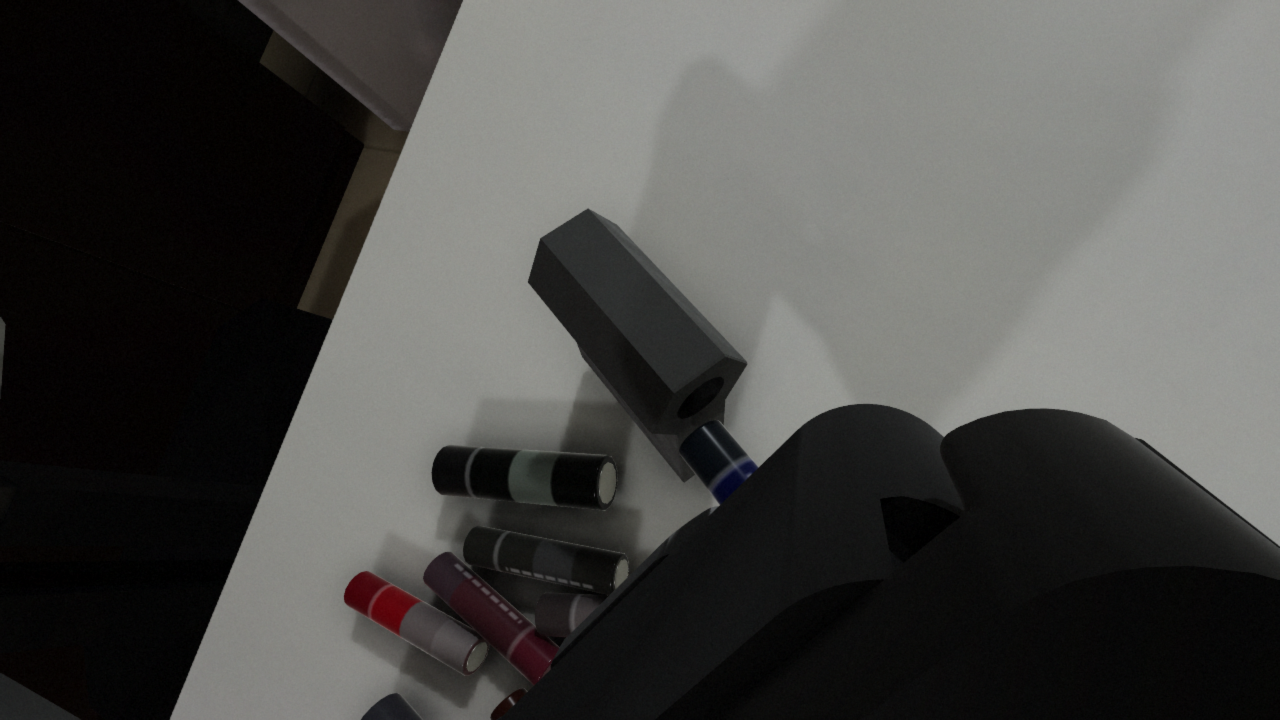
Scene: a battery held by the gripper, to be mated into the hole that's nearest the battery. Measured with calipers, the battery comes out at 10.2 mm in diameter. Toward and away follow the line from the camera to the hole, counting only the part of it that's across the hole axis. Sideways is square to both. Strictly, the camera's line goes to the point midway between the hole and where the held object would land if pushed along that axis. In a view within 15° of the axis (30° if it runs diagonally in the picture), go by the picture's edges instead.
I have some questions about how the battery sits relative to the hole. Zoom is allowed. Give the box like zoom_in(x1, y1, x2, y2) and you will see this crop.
zoom_in(610, 340, 780, 510)
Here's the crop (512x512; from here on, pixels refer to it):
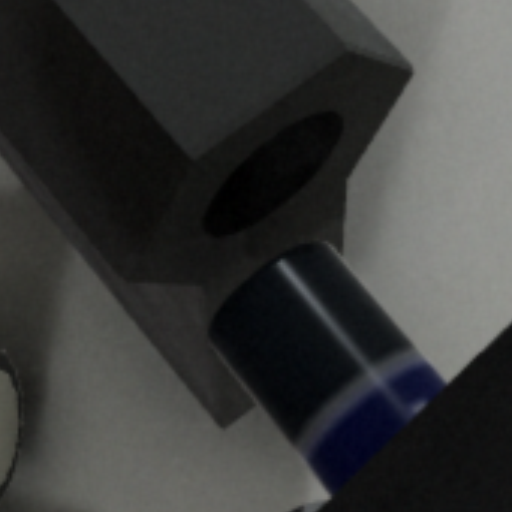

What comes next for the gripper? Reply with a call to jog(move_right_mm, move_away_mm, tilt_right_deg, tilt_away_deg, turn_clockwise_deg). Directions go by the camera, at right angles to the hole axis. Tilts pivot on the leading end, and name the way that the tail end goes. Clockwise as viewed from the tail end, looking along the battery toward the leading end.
jog(5.2, -4.6, 1, 0, 0)
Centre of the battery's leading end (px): [257, 278]
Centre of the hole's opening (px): [273, 175]
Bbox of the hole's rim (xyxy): [202, 110, 342, 238]
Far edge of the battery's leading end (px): [273, 295]
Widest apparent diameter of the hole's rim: 178 px
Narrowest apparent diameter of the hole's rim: 59 px
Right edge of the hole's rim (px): [342, 116]
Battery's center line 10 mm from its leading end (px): [352, 394]
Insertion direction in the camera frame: [-0.59, -0.69, 0.42]

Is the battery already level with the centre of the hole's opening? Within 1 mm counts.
No
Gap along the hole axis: 3 mm
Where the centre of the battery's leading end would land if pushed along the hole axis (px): [228, 244]
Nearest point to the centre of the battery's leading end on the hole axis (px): [304, 209]
